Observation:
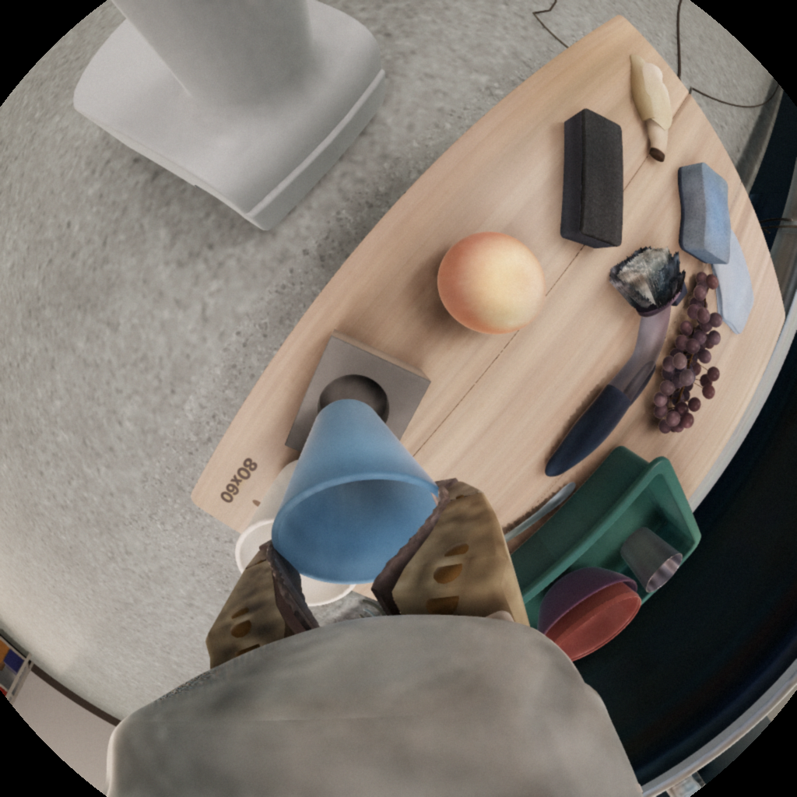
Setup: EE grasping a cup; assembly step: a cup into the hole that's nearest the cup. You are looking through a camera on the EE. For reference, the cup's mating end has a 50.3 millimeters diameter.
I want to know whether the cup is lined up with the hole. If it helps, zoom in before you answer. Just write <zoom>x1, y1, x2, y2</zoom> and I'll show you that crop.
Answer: <zoom>270, 330, 500, 560</zoom>
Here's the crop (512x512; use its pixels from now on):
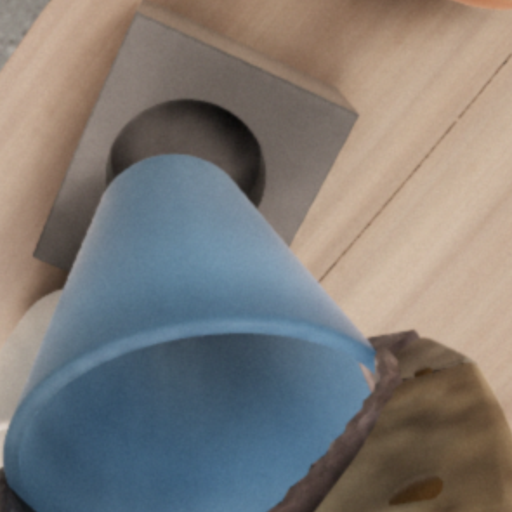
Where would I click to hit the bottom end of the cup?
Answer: (170, 212)
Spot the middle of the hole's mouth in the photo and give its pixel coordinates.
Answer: (185, 177)
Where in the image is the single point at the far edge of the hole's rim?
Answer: (184, 250)
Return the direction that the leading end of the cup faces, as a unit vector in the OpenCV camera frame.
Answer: [-0.21, -0.51, 0.84]
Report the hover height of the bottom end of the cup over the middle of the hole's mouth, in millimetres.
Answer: 18 mm
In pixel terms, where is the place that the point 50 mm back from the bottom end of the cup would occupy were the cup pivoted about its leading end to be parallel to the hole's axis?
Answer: (167, 293)
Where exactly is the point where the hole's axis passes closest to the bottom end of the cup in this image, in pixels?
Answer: (185, 199)
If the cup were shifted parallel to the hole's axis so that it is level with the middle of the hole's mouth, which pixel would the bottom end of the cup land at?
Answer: (171, 190)
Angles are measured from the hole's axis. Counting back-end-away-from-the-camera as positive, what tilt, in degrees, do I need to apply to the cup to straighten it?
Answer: -13 degrees
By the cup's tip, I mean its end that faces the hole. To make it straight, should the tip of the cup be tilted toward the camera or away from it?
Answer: The tip should be tilted 13° away from the camera.
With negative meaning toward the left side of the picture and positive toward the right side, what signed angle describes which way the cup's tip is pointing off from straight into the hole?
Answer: -6°
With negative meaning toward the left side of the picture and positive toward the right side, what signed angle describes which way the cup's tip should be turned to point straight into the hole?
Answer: +6°
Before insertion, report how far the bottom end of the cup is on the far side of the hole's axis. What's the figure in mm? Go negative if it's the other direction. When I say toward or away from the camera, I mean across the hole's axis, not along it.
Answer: 4
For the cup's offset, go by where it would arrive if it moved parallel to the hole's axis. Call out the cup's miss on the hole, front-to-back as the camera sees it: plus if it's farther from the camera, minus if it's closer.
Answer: +4 mm
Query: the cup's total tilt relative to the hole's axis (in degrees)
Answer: 14 degrees
